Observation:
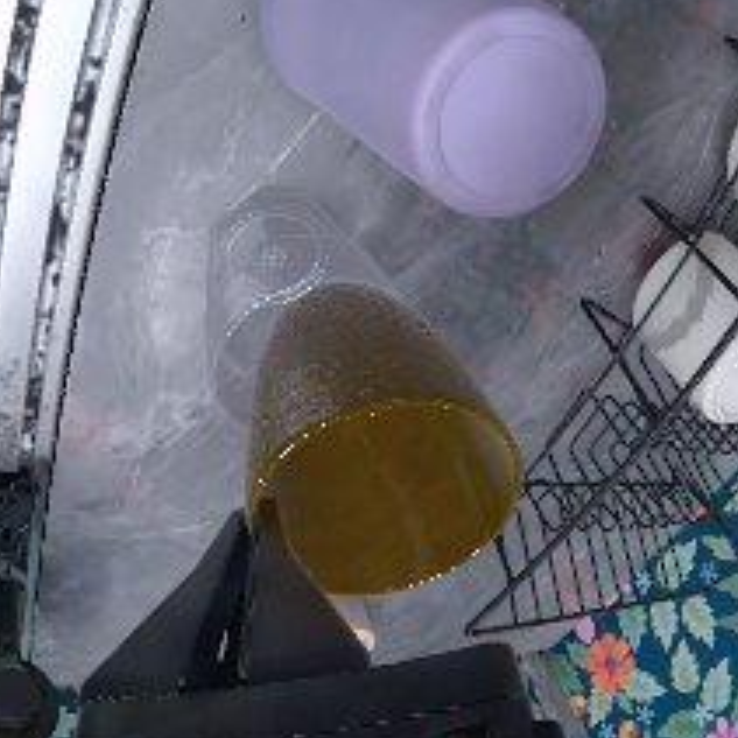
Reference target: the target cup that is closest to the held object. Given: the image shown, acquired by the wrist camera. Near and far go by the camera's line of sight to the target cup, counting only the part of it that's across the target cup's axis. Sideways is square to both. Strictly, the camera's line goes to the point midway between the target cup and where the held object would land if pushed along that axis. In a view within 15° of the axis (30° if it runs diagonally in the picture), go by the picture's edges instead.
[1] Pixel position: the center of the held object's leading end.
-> (339, 342)
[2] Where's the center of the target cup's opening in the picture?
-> (318, 369)
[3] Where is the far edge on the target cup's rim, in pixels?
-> (344, 429)
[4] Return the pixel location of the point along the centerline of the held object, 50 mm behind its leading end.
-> (367, 434)
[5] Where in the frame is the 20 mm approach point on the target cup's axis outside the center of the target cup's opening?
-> (332, 405)
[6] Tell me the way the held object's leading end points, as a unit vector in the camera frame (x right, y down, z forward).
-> [-0.05, -0.56, 0.82]
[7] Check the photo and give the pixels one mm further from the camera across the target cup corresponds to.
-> 1.9
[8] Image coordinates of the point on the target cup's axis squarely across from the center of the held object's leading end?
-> (325, 387)
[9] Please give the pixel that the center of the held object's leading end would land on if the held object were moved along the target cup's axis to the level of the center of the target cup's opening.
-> (331, 323)
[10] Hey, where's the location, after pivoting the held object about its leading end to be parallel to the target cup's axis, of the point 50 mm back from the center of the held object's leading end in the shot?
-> (385, 448)
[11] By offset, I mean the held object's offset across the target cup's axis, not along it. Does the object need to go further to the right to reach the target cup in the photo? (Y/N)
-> N
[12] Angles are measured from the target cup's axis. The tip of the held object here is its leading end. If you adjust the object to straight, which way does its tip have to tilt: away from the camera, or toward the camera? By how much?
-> Toward the camera, 9 degrees
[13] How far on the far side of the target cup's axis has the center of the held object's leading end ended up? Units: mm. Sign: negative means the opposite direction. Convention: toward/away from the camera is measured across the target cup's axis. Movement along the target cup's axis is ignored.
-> -19
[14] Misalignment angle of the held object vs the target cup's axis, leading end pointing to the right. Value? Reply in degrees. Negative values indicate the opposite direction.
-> 4
